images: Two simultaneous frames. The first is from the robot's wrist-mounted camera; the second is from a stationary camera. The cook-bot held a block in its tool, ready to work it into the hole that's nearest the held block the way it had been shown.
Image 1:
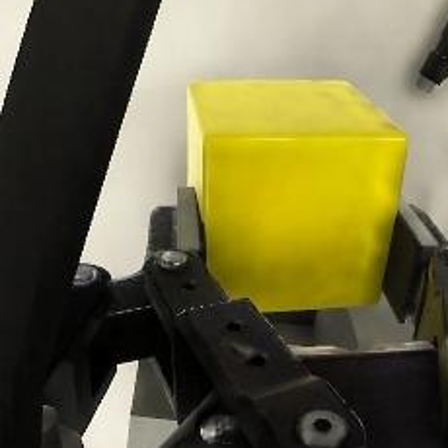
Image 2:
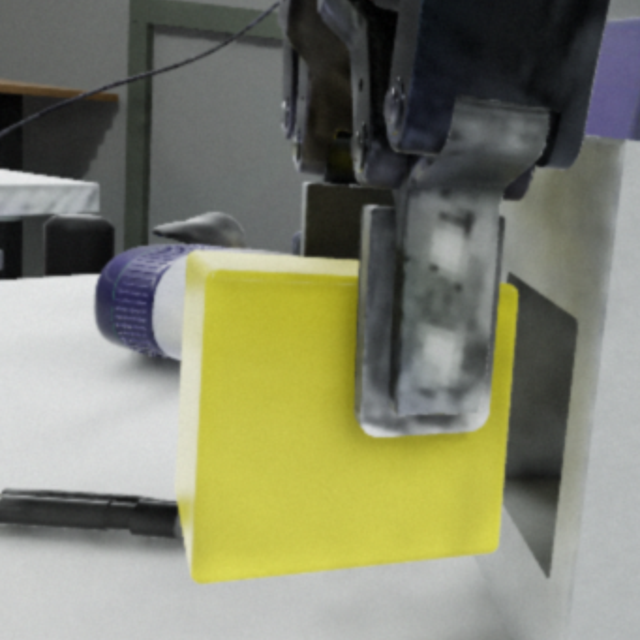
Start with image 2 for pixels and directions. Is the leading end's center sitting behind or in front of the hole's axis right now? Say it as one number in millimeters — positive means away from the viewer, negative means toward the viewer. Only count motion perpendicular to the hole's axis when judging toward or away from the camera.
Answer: -1.2
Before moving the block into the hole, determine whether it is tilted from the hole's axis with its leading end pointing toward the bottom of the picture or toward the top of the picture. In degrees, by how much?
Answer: Up, 1°
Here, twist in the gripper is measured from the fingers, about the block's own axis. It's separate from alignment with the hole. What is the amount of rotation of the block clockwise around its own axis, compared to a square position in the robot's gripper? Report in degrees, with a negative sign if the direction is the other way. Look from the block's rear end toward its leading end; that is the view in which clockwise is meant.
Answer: -3
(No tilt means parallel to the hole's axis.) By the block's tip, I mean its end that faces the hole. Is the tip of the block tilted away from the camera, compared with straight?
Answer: Yes
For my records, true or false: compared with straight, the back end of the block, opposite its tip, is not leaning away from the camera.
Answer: True
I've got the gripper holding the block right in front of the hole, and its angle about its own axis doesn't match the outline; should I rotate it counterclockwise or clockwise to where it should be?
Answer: Rotate it 6° clockwise.
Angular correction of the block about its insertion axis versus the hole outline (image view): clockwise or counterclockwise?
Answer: clockwise
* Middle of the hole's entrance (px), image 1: [267, 293]
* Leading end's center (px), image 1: [276, 264]
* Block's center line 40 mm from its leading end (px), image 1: [286, 138]
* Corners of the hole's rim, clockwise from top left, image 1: [188, 244], [331, 260], [360, 350], [183, 334]
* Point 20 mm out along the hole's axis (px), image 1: [279, 238]
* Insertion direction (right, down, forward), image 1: [-0.09, 0.90, 0.43]
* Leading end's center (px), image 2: [466, 394]
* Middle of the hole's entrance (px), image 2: [526, 411]
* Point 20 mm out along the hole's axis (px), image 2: [428, 411]
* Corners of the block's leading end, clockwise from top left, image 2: [437, 264], [522, 285], [501, 555], [422, 479]
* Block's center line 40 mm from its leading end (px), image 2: [249, 397]
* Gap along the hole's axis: 12.9 mm
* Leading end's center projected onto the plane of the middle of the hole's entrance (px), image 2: [528, 394]
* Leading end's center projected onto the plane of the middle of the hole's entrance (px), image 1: [268, 299]
